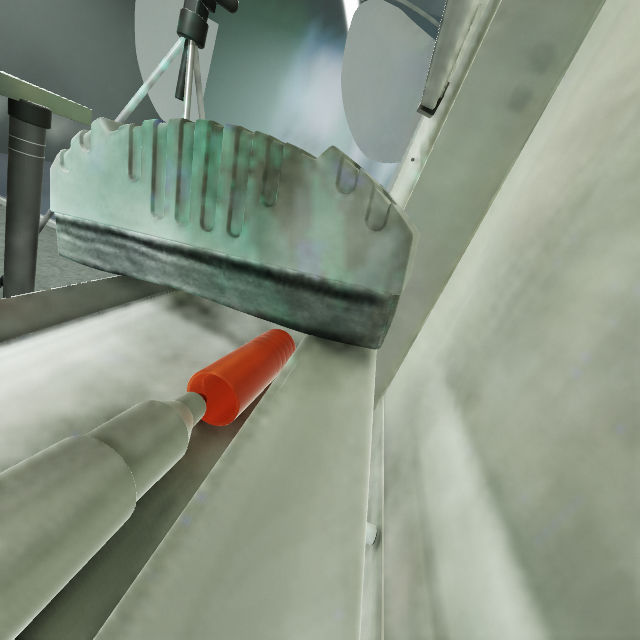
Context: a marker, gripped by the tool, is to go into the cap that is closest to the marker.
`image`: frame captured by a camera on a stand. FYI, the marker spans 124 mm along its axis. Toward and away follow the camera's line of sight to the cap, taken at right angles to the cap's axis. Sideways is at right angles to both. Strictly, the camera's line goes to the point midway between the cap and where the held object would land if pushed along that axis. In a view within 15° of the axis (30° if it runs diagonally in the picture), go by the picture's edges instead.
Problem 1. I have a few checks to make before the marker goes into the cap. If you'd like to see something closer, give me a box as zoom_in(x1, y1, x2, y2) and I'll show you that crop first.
zoom_in(100, 310, 290, 500)
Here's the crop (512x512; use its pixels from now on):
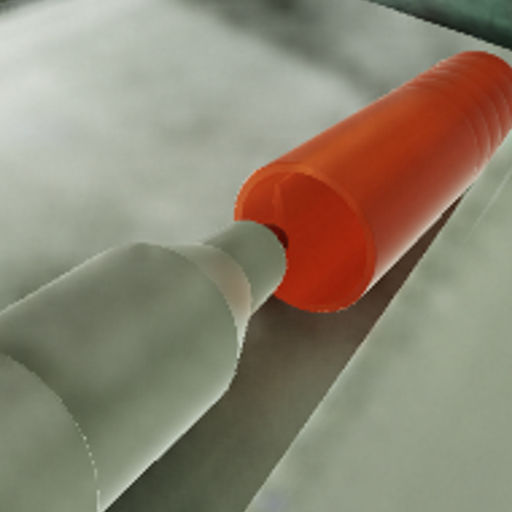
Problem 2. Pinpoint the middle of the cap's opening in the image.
[302, 239]
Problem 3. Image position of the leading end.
[277, 236]
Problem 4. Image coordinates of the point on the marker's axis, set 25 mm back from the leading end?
[53, 406]
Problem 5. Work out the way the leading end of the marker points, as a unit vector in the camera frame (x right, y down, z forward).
[0.20, -0.19, 0.96]
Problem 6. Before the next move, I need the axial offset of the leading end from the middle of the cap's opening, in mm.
3.3 mm
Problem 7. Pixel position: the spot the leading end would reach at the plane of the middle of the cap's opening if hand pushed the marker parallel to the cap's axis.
[299, 220]
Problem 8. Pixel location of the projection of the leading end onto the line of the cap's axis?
[280, 256]
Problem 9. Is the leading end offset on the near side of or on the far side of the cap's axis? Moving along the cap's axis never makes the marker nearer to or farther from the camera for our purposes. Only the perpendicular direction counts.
Near side
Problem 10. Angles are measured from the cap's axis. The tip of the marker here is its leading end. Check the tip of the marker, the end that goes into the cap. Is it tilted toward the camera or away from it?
Away from it
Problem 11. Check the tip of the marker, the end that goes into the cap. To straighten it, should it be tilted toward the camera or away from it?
Toward the camera
